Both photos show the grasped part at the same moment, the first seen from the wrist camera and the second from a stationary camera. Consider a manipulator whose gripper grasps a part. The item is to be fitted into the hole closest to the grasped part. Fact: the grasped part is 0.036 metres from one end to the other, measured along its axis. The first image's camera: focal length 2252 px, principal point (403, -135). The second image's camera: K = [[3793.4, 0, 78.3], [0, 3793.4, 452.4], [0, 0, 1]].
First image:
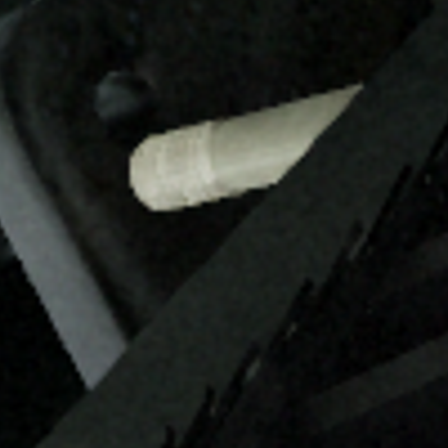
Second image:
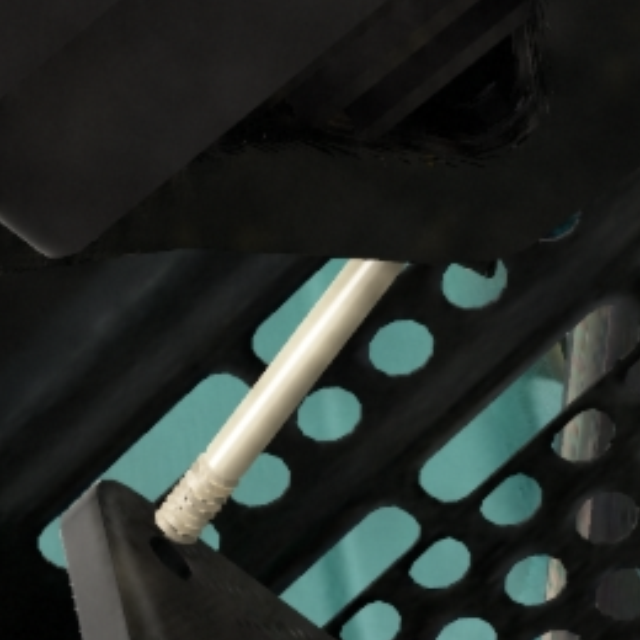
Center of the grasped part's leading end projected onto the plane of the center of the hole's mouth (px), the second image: (144, 557)
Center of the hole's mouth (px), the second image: (170, 558)
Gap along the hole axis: 2.8 mm
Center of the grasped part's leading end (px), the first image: (156, 174)
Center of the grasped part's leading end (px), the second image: (172, 531)
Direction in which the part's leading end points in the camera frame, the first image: [-0.61, 0.23, 0.75]
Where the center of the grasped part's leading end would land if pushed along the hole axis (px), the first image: (118, 192)
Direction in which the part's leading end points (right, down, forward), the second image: [-0.52, 0.71, 0.48]
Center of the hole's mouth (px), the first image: (130, 113)

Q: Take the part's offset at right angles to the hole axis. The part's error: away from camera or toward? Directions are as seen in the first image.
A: Toward the camera.

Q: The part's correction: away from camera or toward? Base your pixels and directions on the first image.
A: Away from the camera.
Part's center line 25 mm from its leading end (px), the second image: (369, 272)

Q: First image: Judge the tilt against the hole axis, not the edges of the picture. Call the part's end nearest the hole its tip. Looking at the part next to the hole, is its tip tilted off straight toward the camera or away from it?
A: Its tip is tilted off away from the camera.
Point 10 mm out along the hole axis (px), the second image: (269, 467)

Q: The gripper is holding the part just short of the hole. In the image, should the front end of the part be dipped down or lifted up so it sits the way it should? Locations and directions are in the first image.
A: down

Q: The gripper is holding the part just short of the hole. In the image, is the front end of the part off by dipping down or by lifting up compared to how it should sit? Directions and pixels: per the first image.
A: up
